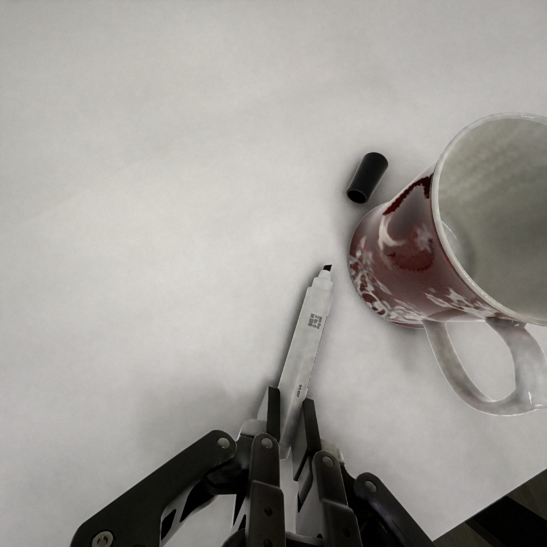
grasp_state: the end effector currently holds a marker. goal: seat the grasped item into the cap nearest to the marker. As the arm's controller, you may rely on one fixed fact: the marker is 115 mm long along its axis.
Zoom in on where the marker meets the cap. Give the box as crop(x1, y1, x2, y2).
crop(280, 180, 440, 340)
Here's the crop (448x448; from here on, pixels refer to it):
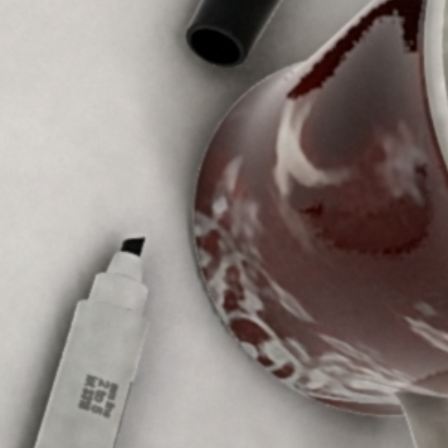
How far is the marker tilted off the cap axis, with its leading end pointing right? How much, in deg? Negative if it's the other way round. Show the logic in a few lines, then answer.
Leading end at (137, 235)
30 mm back along its center line: (102, 357)
If it were straight, that would be at (76, 346)
The difference has a component of 28.2 px right
At about 4.5 px/mm, that's 28.2 / 4.5 = 6.3 mm
Its back end leans asin(6.3 / 30) = 12° that way, so its leading end points left
Answer: -12
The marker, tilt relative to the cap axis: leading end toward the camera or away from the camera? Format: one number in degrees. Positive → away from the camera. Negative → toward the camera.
1
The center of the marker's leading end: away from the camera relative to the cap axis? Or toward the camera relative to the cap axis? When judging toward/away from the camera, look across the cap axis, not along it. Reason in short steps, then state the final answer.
Leading end at (137, 235), cap at (215, 46)
Gap along the axis ≈ 54.7 mm
Pushed straight in, it lands at (238, 51)
Its miss has a component of 5.5 px toward the camera
Scale that way ≈ 2.32 px/mm
Offset = 5.5 / 2.32 = 2.4 mm
Answer: Toward
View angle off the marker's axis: 71°
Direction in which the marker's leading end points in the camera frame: [0.31, -0.92, 0.25]
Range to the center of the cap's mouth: 21.9 cm
